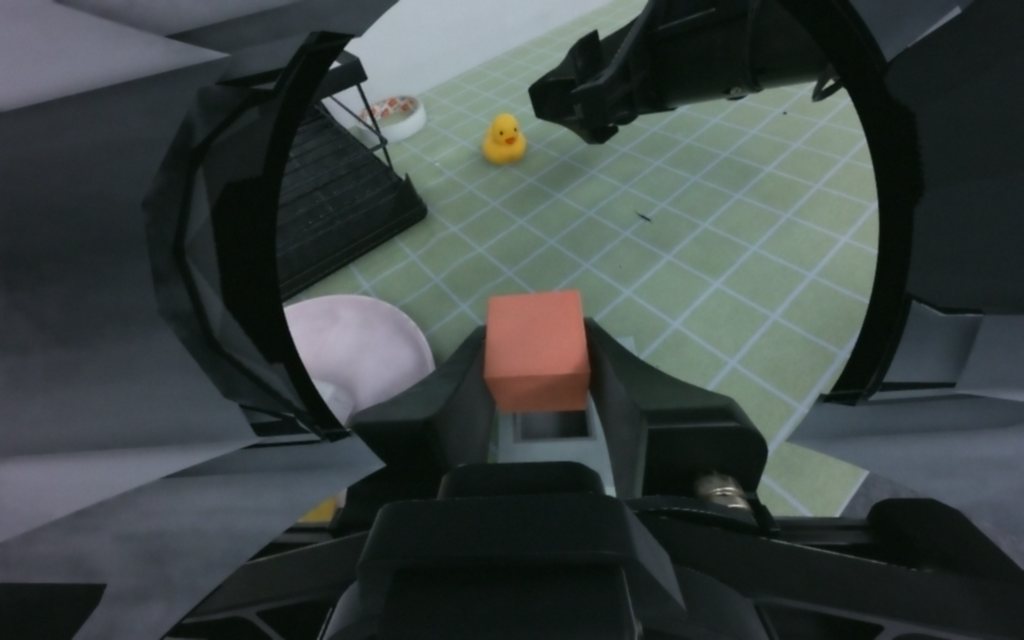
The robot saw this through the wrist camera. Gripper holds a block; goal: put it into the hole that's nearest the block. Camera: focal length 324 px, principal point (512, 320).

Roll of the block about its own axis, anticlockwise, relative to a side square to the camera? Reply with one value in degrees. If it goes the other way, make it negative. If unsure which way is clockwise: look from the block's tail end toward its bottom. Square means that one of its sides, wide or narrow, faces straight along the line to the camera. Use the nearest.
-5.4
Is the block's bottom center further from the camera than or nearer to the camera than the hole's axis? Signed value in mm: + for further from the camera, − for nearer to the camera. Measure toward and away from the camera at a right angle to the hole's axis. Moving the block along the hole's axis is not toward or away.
3.8
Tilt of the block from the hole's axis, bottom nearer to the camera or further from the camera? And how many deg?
Nearer, 2.0°
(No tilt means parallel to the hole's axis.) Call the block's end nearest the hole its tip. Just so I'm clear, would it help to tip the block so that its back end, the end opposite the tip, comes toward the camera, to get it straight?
Yes
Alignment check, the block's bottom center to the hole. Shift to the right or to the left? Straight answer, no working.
Right
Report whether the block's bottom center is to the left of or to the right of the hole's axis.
Left
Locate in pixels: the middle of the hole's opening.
(551, 401)
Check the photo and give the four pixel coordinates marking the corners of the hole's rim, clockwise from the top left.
(515, 371), (583, 367), (592, 436), (516, 439)
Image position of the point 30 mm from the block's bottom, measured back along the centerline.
(535, 337)
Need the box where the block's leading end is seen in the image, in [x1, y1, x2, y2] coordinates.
[500, 337, 586, 413]
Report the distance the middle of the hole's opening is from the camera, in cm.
17.0 cm
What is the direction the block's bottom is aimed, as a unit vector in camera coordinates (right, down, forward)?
[0.14, 0.57, 0.81]
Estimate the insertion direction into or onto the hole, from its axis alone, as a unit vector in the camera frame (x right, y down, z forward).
[0.14, 0.54, 0.83]
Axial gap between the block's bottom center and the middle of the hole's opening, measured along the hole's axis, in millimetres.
27.6 mm
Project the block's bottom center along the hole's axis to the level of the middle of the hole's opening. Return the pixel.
(544, 395)
